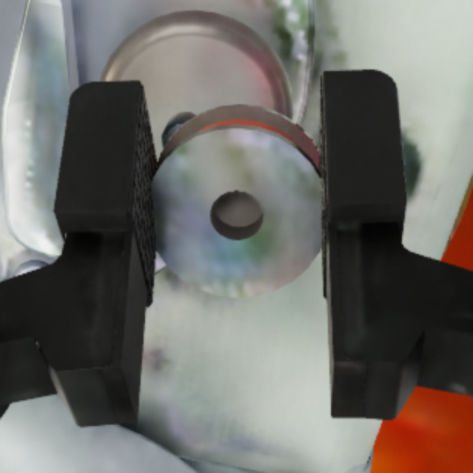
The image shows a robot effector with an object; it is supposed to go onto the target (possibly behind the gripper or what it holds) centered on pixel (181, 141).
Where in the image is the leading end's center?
(240, 188)
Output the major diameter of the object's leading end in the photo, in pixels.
174 px
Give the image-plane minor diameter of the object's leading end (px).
162 px
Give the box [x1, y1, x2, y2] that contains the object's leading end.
[155, 104, 328, 266]
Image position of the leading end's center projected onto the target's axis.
(175, 161)
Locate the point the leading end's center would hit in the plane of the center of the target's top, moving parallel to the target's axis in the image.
(243, 167)
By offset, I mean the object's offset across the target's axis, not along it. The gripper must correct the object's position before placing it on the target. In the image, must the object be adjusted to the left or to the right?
To the left
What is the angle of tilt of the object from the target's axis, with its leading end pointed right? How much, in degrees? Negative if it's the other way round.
-1
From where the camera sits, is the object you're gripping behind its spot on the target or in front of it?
Behind
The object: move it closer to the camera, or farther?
Closer
